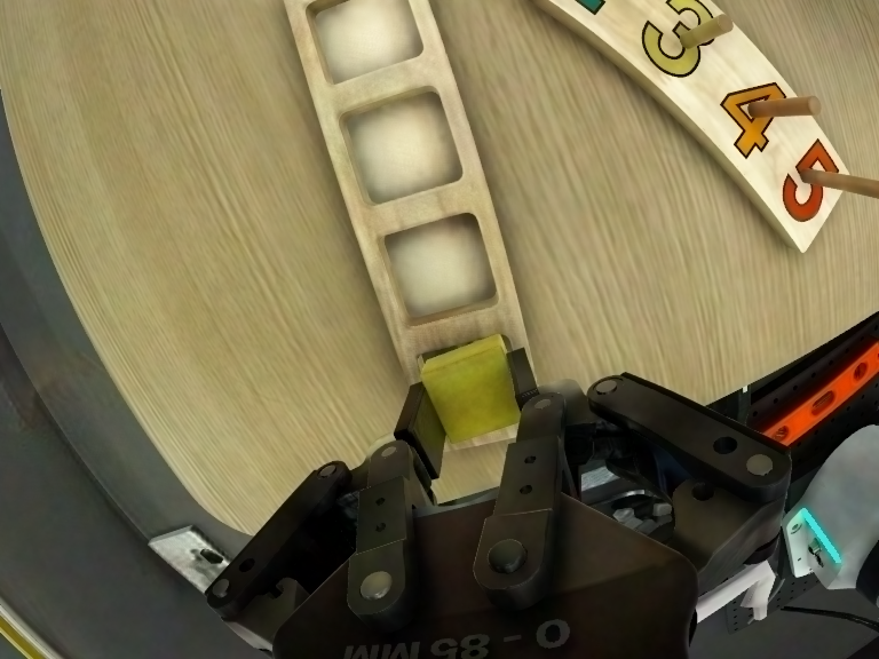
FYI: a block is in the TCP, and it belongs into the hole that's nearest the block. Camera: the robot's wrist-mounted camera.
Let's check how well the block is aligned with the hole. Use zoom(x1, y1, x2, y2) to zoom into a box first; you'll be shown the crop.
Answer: zoom(350, 240, 570, 460)
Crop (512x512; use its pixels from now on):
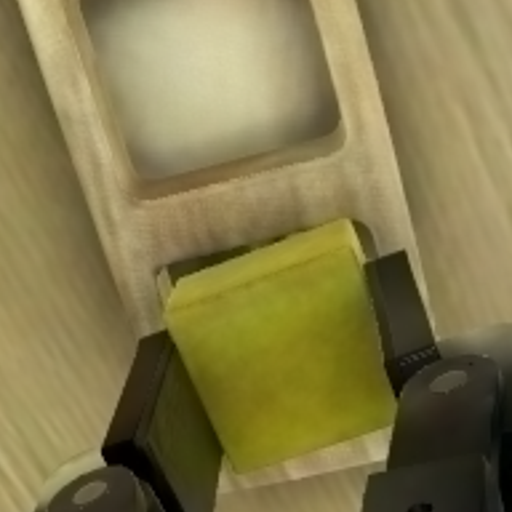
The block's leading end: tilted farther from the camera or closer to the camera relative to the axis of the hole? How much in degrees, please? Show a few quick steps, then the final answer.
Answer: If it were straight, the block would be seen about 27° from end-on
It's seen about 22° from end-on
Its back end leans 27 - 22 = 5° closer to the camera, so its leading end points farther from the camera
Final answer: 5 degrees farther
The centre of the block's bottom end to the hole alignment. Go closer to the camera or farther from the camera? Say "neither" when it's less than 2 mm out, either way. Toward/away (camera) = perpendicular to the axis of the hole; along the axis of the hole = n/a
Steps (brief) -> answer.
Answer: Leading end at (294, 327), hole at (286, 336)
Gap along the axis ≈ 9.6 mm
Pushed straight in, it lands at (293, 302)
Its miss has a component of 33.8 px closer to the camera
Scale that way ≈ 4.96 px/mm
Offset = 33.8 / 4.96 = 6.8 mm
Final answer: Farther
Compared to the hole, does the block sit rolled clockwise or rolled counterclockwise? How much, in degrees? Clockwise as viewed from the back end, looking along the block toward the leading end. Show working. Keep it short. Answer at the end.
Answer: Across its leading end, its midline runs from (210, 356) to (380, 296)
Matched to the hole, that would run from (206, 346) to (384, 307)
So it's rolled about 7° counterclockwise
Final answer: 7 degrees counterclockwise
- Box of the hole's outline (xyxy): [150, 214, 413, 445]
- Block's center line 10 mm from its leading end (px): (292, 350)
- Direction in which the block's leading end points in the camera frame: [0.11, -0.26, 0.96]
